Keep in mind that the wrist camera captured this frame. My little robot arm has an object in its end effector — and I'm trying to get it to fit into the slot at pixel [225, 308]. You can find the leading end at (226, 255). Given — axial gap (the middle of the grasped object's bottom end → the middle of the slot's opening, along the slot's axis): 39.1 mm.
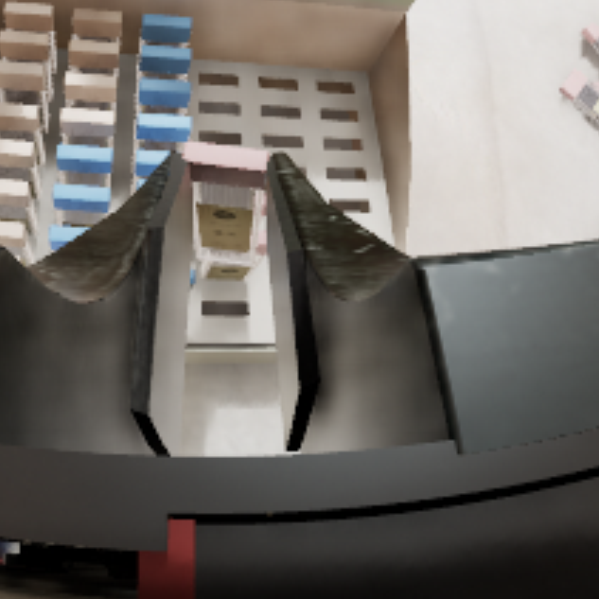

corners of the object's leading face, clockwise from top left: (199, 244), (256, 251), (254, 267), (196, 260)
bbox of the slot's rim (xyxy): [201, 300, 249, 316]
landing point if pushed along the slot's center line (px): (207, 287)
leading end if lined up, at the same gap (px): (247, 281)
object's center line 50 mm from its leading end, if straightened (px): (261, 195)
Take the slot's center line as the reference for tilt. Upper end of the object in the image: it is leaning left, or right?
left
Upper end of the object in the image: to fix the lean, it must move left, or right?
right
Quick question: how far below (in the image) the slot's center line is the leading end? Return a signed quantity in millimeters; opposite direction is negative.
-8.0
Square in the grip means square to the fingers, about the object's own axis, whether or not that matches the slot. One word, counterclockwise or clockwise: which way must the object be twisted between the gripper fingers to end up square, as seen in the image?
counterclockwise
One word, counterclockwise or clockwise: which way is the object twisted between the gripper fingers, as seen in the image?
clockwise
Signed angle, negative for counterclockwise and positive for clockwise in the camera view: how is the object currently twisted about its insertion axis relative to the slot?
9°
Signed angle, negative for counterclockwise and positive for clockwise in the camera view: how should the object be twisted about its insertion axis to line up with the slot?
-9°
